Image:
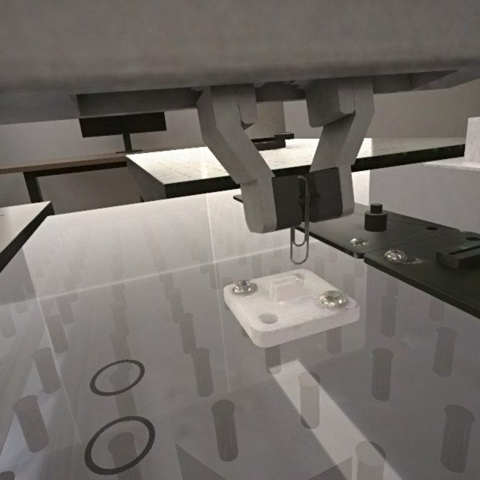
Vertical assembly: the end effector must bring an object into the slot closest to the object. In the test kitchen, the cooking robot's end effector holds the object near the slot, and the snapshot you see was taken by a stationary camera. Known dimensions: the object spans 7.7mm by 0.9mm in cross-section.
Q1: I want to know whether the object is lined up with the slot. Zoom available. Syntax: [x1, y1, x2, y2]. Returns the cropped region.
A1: [230, 190, 360, 320]
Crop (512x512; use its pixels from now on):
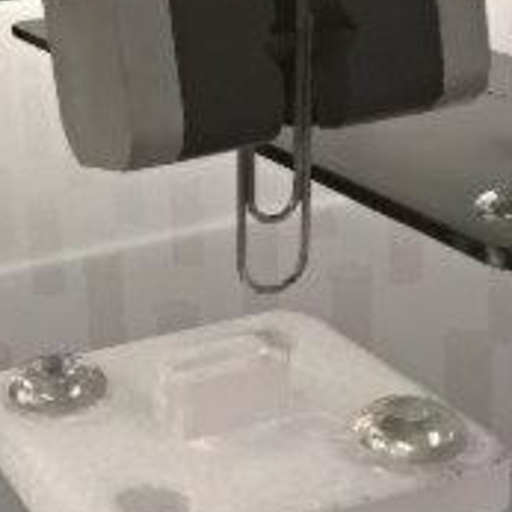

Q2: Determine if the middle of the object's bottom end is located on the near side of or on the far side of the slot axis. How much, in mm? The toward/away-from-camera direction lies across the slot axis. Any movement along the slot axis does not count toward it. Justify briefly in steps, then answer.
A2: Leading end at (272, 293), slot at (219, 356)
Gap along the axis ≈ 4.0 mm
Pushed straight in, it lands at (274, 331)
Its miss has a component of 24.0 px to the far side
Scale that way ≈ 4.3 px/mm
Offset = 24.0 / 4.3 = 5.6 mm
Final answer: 5.6 mm to the far side

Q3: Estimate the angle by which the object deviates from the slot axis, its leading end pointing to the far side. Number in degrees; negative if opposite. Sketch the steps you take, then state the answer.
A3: If it were straight, the object would be seen about 67° from end-on
It's seen about 62° from end-on
Its tail end leans 67 - 62 = 5° to the near side, so its leading end points to the far side
Final answer: +5

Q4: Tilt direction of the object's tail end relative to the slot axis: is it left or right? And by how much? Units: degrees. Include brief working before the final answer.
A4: Leading end at (272, 293)
20 mm back along its center line: (275, 101)
If it were straight, that would be at (266, 95)
The difference has a component of 8.3 px right
At about 11.01 px/mm, that's 8.3 / 11.01 = 0.8 mm
Its tail end leans asin(0.8 / 20) = 2° that way, so its leading end points left
Final answer: 2° right

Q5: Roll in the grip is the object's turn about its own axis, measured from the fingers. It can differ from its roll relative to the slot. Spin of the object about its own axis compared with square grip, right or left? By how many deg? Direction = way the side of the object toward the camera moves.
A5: 0°

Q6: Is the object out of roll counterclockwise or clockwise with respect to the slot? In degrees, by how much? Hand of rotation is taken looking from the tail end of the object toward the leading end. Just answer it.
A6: 0°

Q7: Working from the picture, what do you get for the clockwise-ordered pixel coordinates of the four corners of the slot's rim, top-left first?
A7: (167, 363), (259, 341), (270, 350), (178, 372)

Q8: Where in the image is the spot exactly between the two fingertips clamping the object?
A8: (278, 147)

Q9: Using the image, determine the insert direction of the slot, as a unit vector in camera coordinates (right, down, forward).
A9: [0.08, 0.95, 0.31]

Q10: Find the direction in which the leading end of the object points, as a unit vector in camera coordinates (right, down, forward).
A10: [0.06, 0.91, 0.41]

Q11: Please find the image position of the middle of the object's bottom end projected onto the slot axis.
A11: (217, 318)
